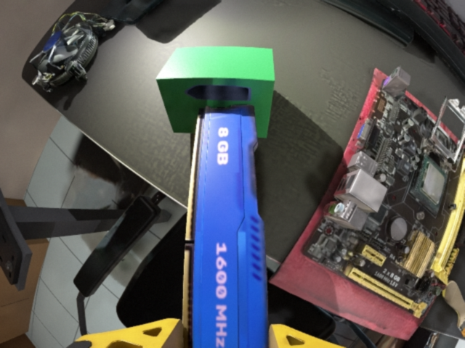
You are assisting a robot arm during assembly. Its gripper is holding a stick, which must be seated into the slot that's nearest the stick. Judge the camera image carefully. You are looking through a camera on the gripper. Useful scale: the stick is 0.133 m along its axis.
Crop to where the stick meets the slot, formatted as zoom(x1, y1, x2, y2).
zoom(70, 58, 360, 348)
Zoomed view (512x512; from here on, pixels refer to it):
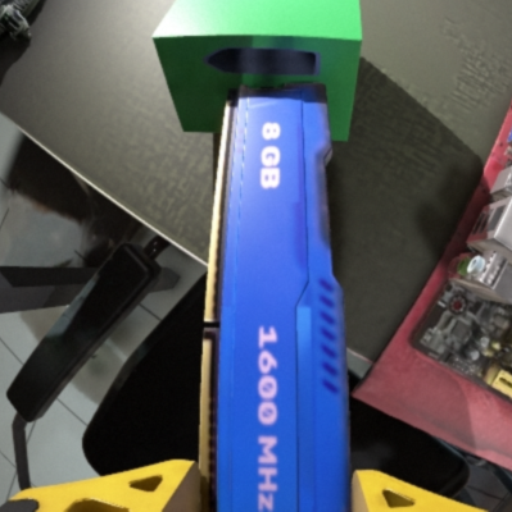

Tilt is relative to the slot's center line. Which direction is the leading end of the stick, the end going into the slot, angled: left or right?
left

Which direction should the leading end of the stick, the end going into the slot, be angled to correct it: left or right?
right

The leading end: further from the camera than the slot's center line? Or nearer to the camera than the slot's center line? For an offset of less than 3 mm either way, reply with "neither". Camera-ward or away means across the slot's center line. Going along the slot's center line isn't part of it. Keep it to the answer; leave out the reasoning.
further

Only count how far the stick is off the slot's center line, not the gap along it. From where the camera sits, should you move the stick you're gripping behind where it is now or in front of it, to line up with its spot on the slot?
In front
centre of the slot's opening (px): [259, 61]
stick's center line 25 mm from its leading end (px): [274, 144]
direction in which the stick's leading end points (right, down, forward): [-0.01, -0.87, 0.49]
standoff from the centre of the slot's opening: 3.7 mm
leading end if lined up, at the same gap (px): [258, 68]
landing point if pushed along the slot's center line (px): [277, 81]
